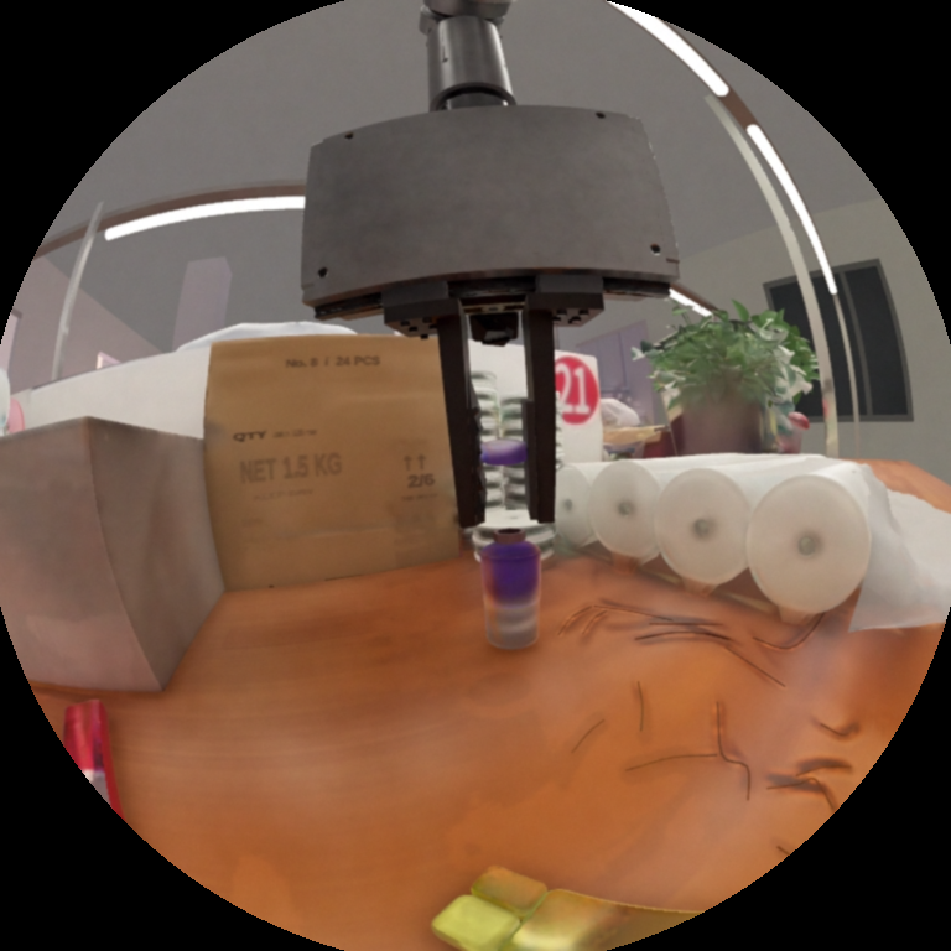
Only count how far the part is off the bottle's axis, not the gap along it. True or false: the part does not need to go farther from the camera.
False

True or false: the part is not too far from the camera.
True

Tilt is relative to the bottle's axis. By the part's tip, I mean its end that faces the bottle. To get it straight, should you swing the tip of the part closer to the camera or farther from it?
closer

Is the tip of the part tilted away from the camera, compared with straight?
Yes
